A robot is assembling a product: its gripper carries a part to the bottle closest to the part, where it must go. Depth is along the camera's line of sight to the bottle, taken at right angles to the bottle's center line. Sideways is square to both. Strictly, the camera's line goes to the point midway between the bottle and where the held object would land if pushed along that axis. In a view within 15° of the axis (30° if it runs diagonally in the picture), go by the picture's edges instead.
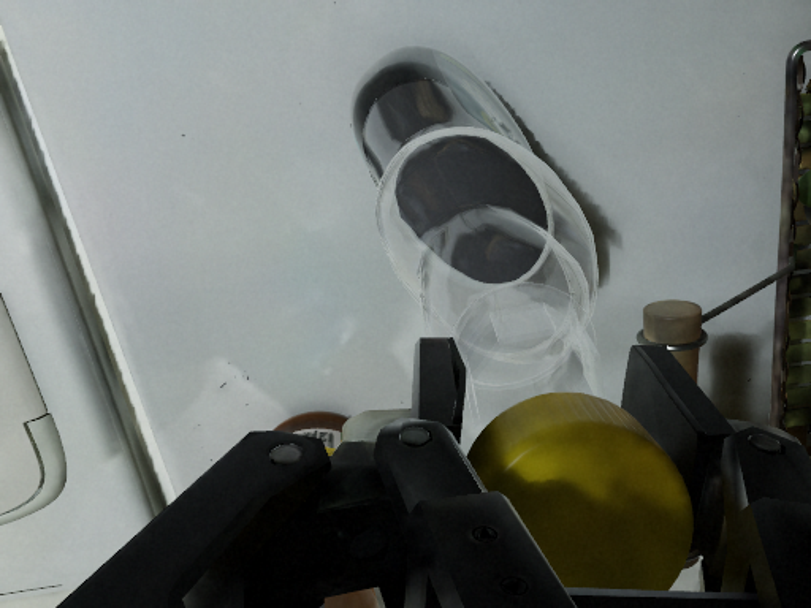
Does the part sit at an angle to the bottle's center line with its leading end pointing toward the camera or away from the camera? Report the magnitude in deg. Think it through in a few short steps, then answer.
If it were straight, the part would be seen about 38° from end-on
It's seen about 25° from end-on
Its tail end leans 38 - 25 = 13° toward the camera, so its leading end points away from the camera
Final answer: 13° away

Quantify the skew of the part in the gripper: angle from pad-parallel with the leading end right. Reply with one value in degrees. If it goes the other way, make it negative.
-1

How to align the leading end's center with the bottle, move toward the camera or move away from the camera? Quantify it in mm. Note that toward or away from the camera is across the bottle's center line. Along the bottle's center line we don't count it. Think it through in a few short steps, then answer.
Leading end at (561, 490), bottle at (536, 393)
Gap along the axis ≈ 30.9 mm
Pushed straight on, it lands at (529, 399)
Its miss has a component of 3.2 px away from the camera
Scale that way ≈ 4.27 px/mm
Offset = 3.2 / 4.27 = 0.7 mm
Final answer: 0.7 mm toward

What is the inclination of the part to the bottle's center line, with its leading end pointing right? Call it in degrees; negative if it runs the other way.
-4

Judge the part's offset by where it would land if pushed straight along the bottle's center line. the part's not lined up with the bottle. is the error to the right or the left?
to the left

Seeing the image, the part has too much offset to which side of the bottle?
The left

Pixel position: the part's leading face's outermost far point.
(594, 578)

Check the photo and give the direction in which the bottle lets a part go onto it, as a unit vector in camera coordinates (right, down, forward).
[-0.04, -0.40, 0.92]

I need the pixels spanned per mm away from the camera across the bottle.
4.3

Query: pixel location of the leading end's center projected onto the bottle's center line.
(569, 483)
